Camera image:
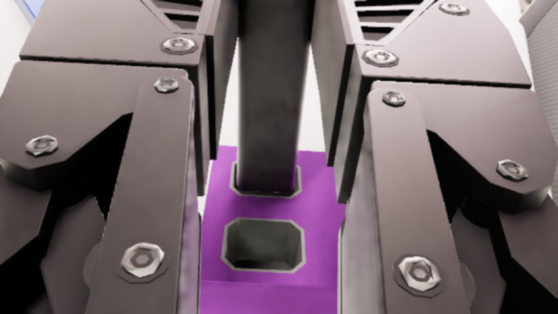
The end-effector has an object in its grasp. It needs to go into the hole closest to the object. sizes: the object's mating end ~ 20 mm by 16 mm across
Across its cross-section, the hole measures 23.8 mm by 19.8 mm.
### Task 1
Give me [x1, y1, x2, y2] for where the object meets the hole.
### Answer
[160, 0, 460, 300]
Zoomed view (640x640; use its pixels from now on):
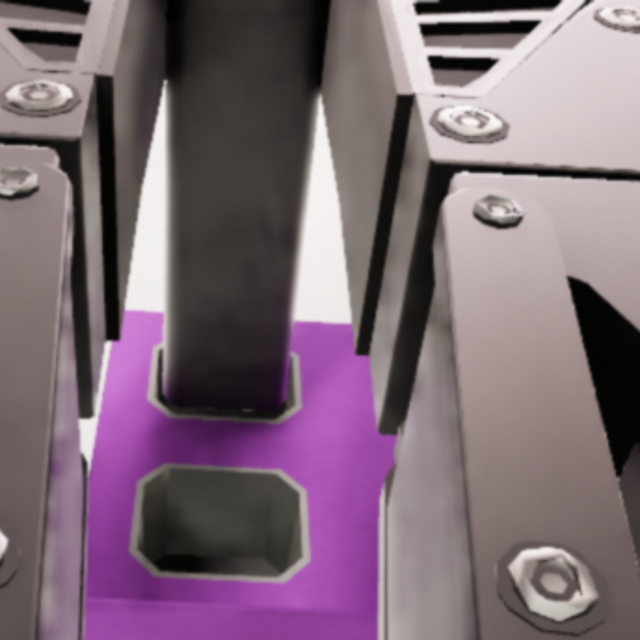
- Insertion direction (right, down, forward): [-0.08, 0.77, 0.63]
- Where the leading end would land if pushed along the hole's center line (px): (223,395)
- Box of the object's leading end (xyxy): [171, 361, 275, 418]

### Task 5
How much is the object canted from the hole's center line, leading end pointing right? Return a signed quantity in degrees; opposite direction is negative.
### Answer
1
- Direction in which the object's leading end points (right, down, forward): [-0.06, 0.78, 0.63]
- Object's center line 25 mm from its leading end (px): (231,267)
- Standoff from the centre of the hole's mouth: 1 mm

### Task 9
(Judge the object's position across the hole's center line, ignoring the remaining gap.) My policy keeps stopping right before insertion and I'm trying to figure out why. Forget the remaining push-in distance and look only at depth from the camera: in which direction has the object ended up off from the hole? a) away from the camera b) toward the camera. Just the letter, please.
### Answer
b
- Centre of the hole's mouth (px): (225,377)
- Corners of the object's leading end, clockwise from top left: (176,361), (274,366), (275,418), (171,413)
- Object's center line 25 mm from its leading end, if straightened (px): (234,267)
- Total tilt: 1°
